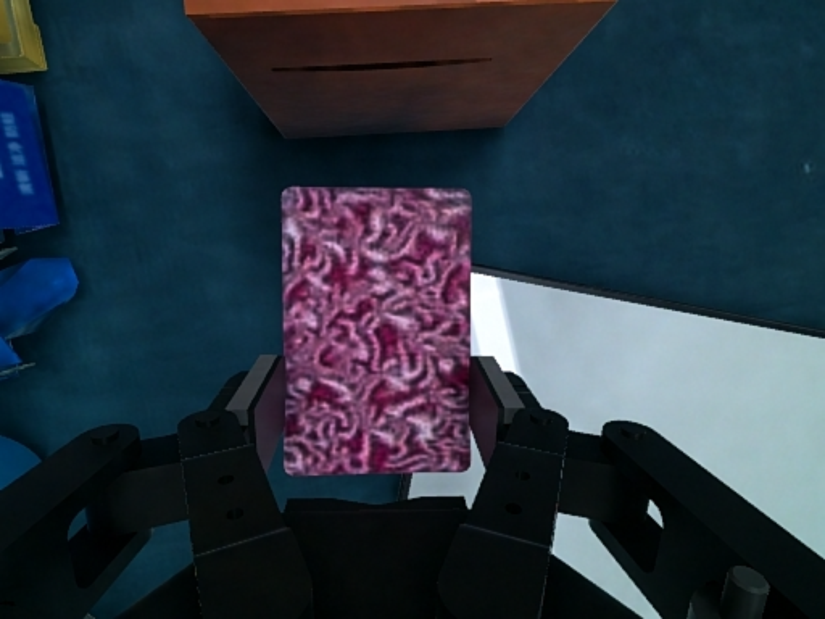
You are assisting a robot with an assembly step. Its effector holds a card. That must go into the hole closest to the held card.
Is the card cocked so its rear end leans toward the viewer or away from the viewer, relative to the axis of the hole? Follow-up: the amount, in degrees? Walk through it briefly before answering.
If it were straight, the card would be seen about 82° from end-on
It's seen about 78° from end-on
Its rear end leans 82 - 78 = 4° toward the viewer, so its leading end points away from the viewer
Answer: toward, 4°
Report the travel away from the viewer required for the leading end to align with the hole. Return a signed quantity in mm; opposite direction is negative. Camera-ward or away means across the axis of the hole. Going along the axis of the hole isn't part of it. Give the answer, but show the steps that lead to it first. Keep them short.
Leading end at [377, 187], hole at [382, 66]
Gap along the axis ≈ 31.2 mm
Pushed straight in, it lands at [369, 80]
Its miss has a component of 13.5 px away from the viewer
Scale that way ≈ 1.29 px/mm
Offset = 13.5 / 1.29 = 10.5 mm
Answer: -10.5
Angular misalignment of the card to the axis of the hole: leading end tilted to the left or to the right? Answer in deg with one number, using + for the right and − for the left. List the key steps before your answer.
Leading end at [377, 187]
50 mm back along its center line: [378, 352]
If it were straight, that would be at [389, 350]
The difference has a component of 11.0 px to the left
At about 3.24 px/mm, that's 11.0 / 3.24 = 3.4 mm
Its rear end leans asin(3.4 / 50) = 4° that way, so its leading end points to the right
Answer: 4
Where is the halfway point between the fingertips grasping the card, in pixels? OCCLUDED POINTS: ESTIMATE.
[378, 388]
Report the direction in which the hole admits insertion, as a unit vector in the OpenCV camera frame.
[-0.07, -0.99, -0.10]
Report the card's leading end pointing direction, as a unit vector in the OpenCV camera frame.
[0.00, -1.00, -0.03]
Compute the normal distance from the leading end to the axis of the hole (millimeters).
11.2 mm
